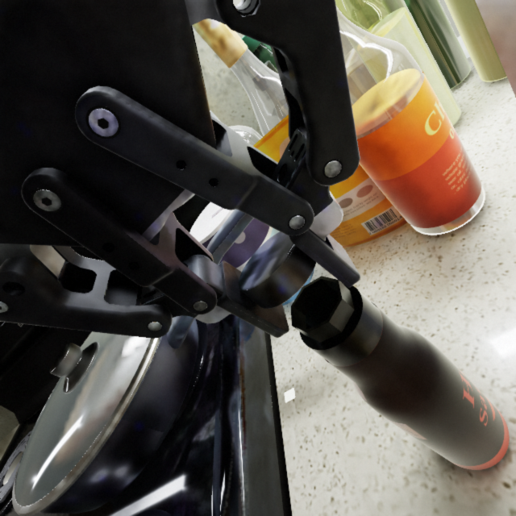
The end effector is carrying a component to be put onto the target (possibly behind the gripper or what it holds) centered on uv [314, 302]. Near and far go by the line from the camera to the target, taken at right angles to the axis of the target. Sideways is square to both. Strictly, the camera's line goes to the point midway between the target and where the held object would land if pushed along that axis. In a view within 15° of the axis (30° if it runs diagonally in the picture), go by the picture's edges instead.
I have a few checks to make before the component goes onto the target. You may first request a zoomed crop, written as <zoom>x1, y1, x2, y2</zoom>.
<zoom>230, 230, 380, 380</zoom>
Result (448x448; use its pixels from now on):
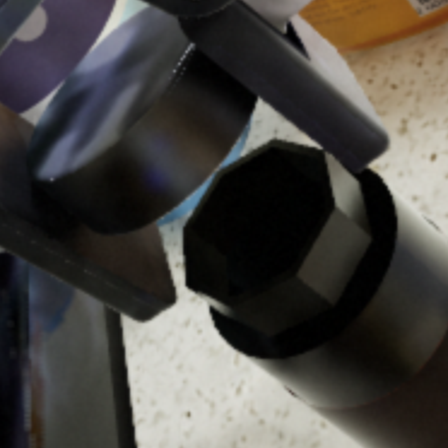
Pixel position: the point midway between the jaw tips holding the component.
(248, 195)
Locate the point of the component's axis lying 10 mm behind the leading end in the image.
(120, 94)
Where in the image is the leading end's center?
(171, 141)
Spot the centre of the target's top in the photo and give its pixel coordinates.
(253, 218)
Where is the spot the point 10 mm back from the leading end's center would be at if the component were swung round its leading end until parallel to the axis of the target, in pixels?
(122, 100)
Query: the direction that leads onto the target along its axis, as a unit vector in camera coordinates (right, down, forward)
[0.69, 0.57, 0.46]
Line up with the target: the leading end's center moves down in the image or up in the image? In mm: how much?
0.9 mm down
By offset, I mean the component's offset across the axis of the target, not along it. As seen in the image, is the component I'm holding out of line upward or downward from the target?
upward
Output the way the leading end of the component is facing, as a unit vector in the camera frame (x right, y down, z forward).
[0.70, 0.64, 0.32]
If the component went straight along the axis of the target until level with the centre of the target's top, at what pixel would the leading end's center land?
(243, 201)
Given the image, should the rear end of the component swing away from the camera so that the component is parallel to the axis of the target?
no
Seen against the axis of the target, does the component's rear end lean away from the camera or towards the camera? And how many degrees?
9° away
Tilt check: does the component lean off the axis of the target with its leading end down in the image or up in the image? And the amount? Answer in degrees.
2° down
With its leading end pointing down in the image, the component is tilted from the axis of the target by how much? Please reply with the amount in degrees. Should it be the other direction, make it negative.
2
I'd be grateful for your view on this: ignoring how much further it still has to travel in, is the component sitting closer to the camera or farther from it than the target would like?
farther
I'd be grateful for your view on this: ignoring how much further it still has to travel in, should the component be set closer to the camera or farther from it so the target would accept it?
closer
